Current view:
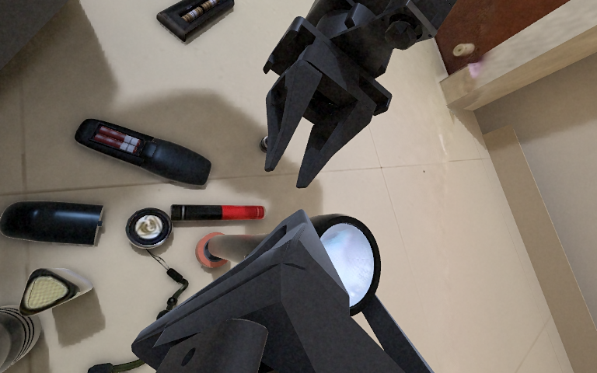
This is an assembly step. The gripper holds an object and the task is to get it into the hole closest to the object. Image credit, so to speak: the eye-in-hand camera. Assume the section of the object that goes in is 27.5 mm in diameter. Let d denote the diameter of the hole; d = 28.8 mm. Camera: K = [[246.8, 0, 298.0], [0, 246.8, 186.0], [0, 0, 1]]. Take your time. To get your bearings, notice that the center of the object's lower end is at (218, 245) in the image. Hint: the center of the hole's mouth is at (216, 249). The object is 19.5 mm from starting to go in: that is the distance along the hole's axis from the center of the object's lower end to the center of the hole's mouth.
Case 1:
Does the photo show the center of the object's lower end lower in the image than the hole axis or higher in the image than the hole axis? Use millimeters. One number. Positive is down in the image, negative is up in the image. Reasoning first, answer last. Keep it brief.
Leading end at (218, 245), hole at (216, 249)
Gap along the axis ≈ 19.5 mm
Pushed straight in, it lands at (215, 246)
Its miss has a component of 2.7 px up in the image
Scale that way ≈ 0.76 px/mm
Offset = 2.7 / 0.76 = 3.6 mm
Answer: -3.6

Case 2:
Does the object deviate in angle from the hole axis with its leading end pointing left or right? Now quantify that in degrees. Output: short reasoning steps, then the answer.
Leading end at (218, 245)
50 mm back along its center line: (229, 247)
If it were straight, that would be at (230, 242)
The difference has a component of 0.8 px left
At about 0.87 px/mm, that's 0.8 / 0.87 = 0.9 mm
Its back end leans asin(0.9 / 50) = 1° that way, so its leading end points right
Answer: 1 degree right

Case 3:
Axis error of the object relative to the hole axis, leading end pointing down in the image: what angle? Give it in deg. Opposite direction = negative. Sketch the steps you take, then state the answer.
Leading end at (218, 245)
50 mm back along its center line: (229, 247)
If it were straight, that would be at (230, 242)
The difference has a component of 5.1 px down in the image
At about 0.91 px/mm, that's 5.1 / 0.91 = 5.6 mm
Its back end leans asin(5.6 / 50) = 6° that way, so its leading end points up in the image
Answer: -6

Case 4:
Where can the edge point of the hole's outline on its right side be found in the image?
(226, 249)

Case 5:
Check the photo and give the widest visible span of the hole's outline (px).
22

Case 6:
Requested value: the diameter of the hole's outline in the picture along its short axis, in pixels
21

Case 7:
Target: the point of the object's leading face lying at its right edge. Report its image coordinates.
(229, 246)

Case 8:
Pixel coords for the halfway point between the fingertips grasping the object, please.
(322, 247)

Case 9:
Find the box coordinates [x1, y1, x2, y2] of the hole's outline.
[204, 238, 226, 260]

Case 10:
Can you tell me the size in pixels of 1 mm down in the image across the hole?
0.8

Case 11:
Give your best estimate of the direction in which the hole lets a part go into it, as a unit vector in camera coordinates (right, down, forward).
[-0.53, 0.27, 0.81]

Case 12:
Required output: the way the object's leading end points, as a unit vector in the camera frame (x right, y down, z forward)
[-0.51, 0.17, 0.85]
